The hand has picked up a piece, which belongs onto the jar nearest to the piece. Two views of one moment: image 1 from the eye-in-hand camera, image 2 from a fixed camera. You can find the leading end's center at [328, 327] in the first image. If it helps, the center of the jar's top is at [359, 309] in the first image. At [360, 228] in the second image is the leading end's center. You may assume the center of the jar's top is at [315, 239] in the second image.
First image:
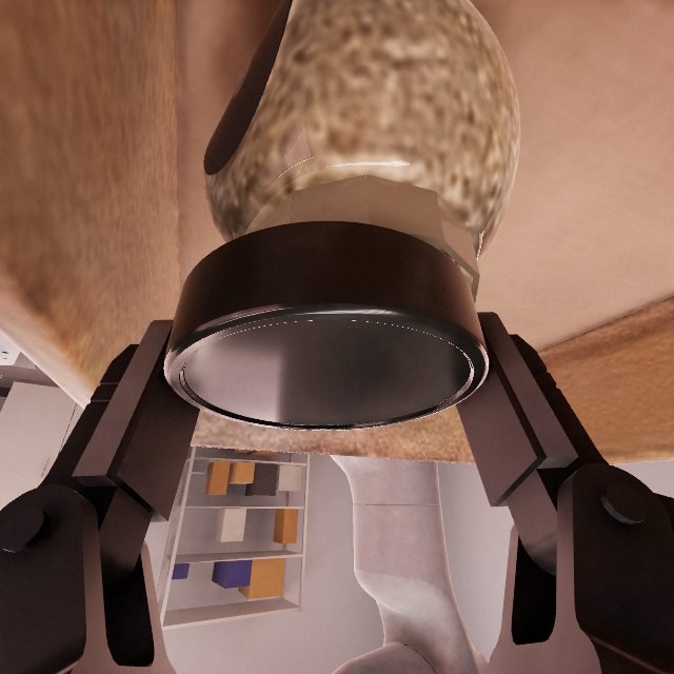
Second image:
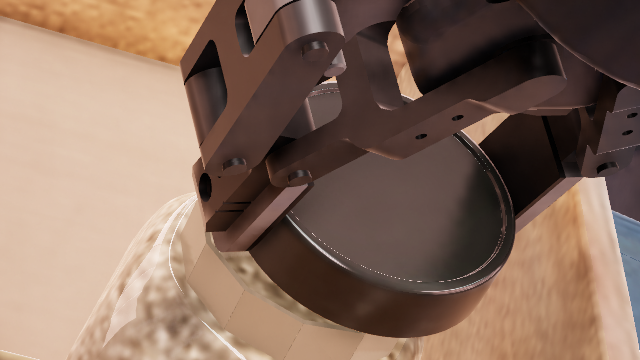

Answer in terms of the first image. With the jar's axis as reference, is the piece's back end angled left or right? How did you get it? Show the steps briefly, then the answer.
Leading end at [328, 327]
10 mm back along its center line: [328, 365]
If it were straight, that would be at [327, 366]
The difference has a component of 1.6 px right
At about 4.41 px/mm, that's 1.6 / 4.41 = 0.4 mm
Its back end leans asin(0.4 / 10) = 2° that way, so its leading end points left
=> Right
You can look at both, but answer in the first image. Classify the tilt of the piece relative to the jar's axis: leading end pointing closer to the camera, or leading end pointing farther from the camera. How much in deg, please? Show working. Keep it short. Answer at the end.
If it were straight, the piece would be seen about 62° from end-on
It's seen about 59° from end-on
Its back end leans 62 - 59 = 3° closer to the camera, so its leading end points farther from the camera
=> 3 degrees farther
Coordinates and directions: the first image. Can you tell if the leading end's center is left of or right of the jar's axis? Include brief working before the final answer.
Leading end at [328, 327], jar at [359, 309]
Gap along the axis ≈ 7.0 mm
Pushed straight on, it lands at [328, 302]
Its miss has a component of 30.8 px left
Scale that way ≈ 3.94 px/mm
Offset = 30.8 / 3.94 = 7.8 mm
=> Left
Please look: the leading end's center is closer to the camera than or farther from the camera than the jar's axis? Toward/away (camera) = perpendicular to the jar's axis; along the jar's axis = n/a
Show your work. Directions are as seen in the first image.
The first image: leading end at [328, 327], jar at [359, 309]
The second image: leading end at [360, 228], jar at [315, 239]
Let g be the gap along the axis, d the offset away from the first image's camera, and s the offset to the right in the first image
s ≈ -7.8 mm
In the first image it looks 4.0 mm out along the axis: 0.86 g + 0.51 d + 0.03 s = 4.0
In the second image it looks 8.1 mm across the axis (right is positive): -0.69 d - 0.73 s = 8.1
Solving: g = 7.0 mm, d = -3.5 mm
=> Closer
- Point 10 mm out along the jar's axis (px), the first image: [360, 345]
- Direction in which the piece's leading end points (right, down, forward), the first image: [-0.02, -0.87, 0.49]
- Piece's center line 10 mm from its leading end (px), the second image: [376, 200]
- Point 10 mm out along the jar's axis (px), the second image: [331, 209]
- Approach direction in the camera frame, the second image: [-0.37, 0.71, 0.60]
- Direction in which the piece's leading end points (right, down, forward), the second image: [-0.36, 0.66, 0.65]
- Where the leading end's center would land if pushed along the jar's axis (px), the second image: [349, 249]
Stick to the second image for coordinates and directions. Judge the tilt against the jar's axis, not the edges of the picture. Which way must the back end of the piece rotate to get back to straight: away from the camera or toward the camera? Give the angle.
Away from the camera, 4°
